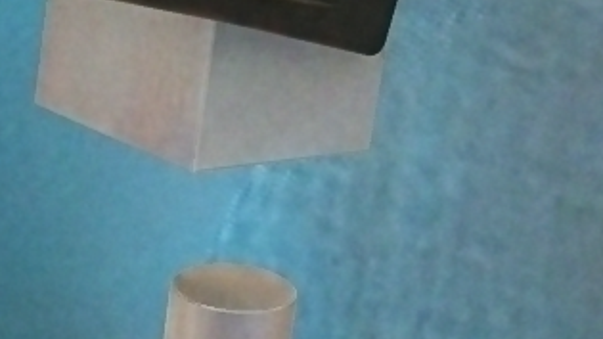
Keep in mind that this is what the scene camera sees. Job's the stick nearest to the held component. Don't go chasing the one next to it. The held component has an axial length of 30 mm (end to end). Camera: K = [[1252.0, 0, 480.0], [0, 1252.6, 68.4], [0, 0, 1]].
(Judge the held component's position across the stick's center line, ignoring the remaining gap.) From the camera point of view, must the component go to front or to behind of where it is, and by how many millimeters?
To front, 2.6 mm
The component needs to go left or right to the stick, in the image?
Right
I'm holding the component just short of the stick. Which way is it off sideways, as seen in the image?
Left.
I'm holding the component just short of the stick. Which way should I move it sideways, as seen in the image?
Right.
